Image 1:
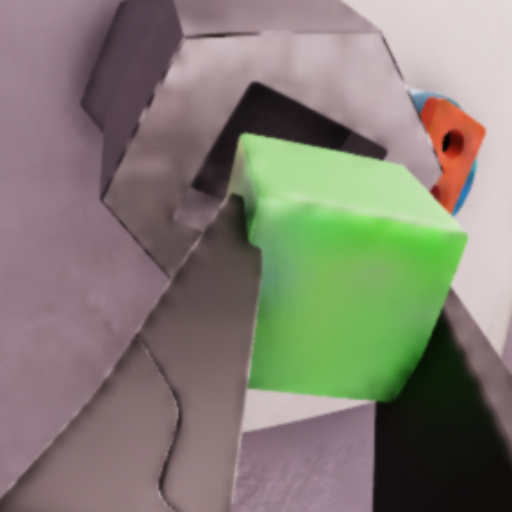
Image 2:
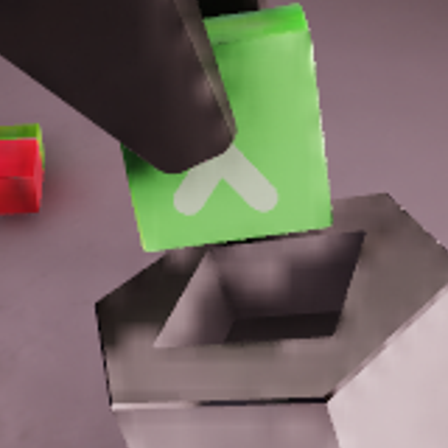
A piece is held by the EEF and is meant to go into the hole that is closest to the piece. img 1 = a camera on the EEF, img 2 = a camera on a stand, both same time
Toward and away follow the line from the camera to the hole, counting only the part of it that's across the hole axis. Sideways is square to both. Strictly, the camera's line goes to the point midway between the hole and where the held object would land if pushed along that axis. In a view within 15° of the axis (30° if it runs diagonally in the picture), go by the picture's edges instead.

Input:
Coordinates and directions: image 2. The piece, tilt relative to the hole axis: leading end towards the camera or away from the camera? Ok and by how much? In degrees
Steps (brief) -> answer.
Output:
Leading end at (239, 208)
20 mm back along its center line: (218, 79)
If it were straight, that would be at (199, 87)
The difference has a component of 3.5 px away from the camera
At about 2.01 px/mm, that's 3.5 / 2.01 = 1.7 mm
Its rear end leans asin(1.7 / 20) = 5° that way, so its leading end points towards the camera
=> 5° towards
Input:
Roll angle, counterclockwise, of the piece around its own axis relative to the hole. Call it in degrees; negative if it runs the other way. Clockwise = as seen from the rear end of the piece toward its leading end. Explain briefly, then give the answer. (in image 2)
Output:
Across its leading end, its midline runs from (153, 220) to (327, 196)
Matched to the hole, that would run from (160, 211) to (325, 205)
So it's rolled about 17° counterclockwise
=> 17
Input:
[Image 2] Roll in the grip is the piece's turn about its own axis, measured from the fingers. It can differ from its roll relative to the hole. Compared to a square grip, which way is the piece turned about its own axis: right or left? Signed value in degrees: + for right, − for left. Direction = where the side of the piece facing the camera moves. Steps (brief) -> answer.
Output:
Across its leading end, its midline runs from (153, 220) to (327, 196)
Square in the fingers, that would run from (158, 213) to (326, 203)
So it's rolled about 13° right
=> 13
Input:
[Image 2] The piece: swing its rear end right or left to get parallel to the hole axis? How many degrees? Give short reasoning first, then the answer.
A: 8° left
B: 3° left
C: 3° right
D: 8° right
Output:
Leading end at (239, 208)
20 mm back along its center line: (218, 79)
If it were straight, that would be at (199, 87)
The difference has a component of 20.3 px right
At about 6.96 px/mm, that's 20.3 / 6.96 = 2.9 mm
Its rear end leans asin(2.9 / 20) = 8° that way, so its leading end points left
=> A
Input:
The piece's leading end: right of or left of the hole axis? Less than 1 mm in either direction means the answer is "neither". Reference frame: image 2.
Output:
neither
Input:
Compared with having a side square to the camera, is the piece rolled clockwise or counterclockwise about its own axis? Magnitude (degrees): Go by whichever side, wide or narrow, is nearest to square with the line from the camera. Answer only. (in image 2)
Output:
5° clockwise
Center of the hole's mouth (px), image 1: (281, 183)
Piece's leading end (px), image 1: (304, 226)
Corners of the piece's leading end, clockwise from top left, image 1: (239, 130), (405, 164), (358, 307), (206, 286)
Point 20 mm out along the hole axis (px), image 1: (308, 245)
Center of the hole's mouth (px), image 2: (263, 286)
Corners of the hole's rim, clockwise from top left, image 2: (209, 247), (367, 229), (333, 337), (151, 348)
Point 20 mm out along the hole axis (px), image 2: (227, 178)
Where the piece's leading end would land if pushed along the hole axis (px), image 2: (265, 287)
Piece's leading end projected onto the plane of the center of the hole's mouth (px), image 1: (284, 182)
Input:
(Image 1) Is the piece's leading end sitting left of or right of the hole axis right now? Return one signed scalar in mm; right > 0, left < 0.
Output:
0.6
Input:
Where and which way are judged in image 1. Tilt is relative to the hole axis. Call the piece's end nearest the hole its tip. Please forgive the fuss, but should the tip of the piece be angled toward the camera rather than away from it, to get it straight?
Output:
Yes
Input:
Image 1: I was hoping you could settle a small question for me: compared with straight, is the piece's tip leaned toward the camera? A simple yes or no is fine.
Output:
No
